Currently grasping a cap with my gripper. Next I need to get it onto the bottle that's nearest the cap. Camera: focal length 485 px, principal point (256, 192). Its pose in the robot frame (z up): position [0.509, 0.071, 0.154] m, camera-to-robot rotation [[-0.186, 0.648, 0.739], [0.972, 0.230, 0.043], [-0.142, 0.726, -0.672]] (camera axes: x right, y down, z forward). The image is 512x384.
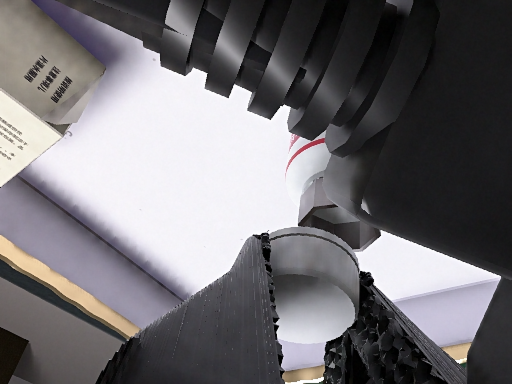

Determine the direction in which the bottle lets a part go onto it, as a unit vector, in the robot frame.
[0.00, 0.00, -1.00]

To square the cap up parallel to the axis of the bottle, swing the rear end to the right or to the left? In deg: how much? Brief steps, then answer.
Leading end at (303, 265)
10 mm back along its center line: (301, 294)
If it were straight, that would be at (300, 297)
The difference has a component of 0.0 px to the left
At about 3.89 px/mm, that's 0.0 / 3.89 = 0.0 mm
Its rear end leans asin(0.0 / 10) = 0° that way
Final answer: 0°

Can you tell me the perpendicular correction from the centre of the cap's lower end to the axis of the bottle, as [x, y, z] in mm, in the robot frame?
[-0.3, 9.4, 0.0]

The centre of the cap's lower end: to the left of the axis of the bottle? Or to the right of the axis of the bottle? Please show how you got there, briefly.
Leading end at (303, 265), bottle at (338, 230)
Gap along the axis ≈ 15.1 mm
Pushed straight on, it lands at (307, 223)
Its miss has a component of 31.6 px to the left
Scale that way ≈ 3.43 px/mm
Offset = 31.6 / 3.43 = 9.2 mm
Final answer: Left

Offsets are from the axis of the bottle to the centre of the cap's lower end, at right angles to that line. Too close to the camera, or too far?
Too close.

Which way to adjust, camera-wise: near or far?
Far.

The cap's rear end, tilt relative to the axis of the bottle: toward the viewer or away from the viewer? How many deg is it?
Toward, 8°

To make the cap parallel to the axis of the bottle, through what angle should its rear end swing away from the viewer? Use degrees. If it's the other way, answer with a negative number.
8
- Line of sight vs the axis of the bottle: 51°
